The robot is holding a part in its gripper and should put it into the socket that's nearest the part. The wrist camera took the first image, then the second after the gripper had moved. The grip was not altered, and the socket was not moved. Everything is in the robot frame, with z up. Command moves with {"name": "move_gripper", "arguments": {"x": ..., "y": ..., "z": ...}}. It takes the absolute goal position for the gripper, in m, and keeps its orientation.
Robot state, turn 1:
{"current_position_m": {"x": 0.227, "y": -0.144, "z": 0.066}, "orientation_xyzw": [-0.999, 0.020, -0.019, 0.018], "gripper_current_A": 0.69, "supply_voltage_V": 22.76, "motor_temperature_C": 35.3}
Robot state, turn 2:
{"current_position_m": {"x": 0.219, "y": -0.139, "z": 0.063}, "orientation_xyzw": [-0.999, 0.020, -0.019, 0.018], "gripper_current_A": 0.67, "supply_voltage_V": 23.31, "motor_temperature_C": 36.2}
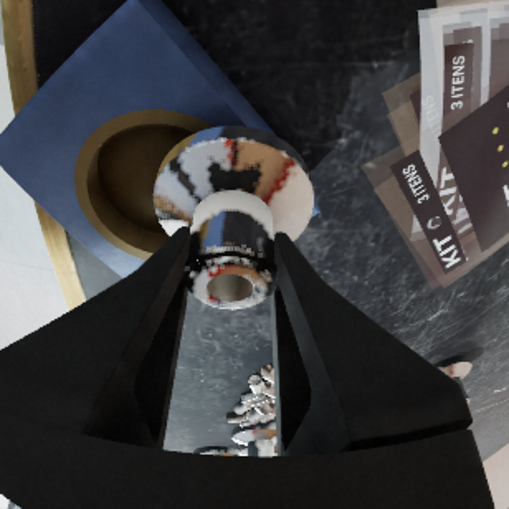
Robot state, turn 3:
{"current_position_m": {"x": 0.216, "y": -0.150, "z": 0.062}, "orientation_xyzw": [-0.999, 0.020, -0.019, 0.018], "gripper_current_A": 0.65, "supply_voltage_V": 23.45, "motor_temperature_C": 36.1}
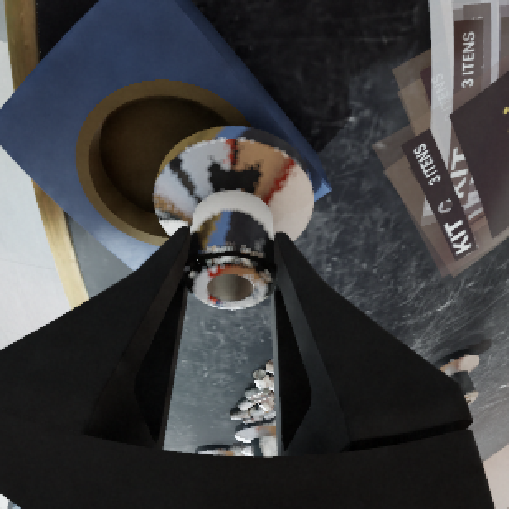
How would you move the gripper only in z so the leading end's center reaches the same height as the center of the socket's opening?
{"name": "move_gripper", "arguments": {"x": 0.216, "y": -0.150, "z": 0.056}}
